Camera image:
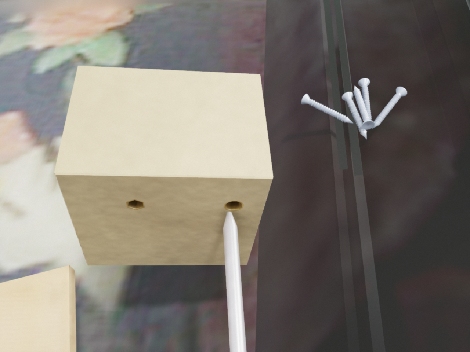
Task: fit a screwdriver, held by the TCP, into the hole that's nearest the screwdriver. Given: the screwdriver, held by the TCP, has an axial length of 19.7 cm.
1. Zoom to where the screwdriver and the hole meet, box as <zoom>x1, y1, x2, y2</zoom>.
<zoom>160, 160, 300, 300</zoom>
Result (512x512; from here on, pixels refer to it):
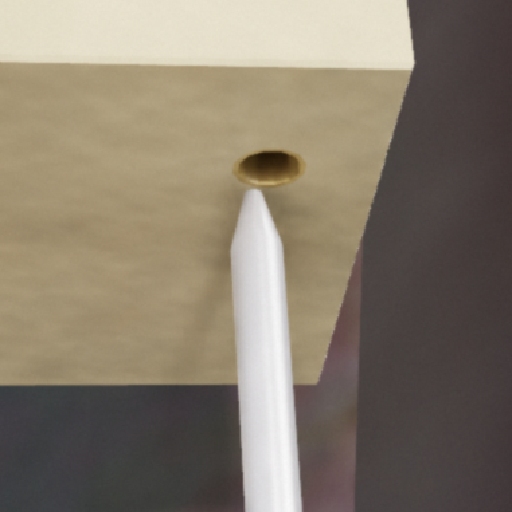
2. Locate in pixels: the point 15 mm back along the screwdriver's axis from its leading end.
(261, 332)
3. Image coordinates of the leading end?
(252, 193)
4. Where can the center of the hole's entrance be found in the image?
(269, 168)
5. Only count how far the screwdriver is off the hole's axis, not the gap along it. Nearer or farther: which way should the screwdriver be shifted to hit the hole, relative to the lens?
Nearer
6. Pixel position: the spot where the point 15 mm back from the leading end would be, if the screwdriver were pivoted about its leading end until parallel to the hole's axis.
(260, 327)
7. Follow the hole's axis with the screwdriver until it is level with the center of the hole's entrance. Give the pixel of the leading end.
(252, 186)
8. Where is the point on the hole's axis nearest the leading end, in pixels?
(269, 175)
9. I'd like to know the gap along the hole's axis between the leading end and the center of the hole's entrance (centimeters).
0.1
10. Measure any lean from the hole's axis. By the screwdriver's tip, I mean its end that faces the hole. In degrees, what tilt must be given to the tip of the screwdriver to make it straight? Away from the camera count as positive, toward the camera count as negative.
+4°
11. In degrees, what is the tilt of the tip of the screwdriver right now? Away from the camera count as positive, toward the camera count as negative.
-4°
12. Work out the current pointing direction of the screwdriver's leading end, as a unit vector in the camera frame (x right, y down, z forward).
[-0.06, -0.85, 0.53]
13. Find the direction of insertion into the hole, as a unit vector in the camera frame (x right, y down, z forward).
[-0.05, -0.81, 0.58]
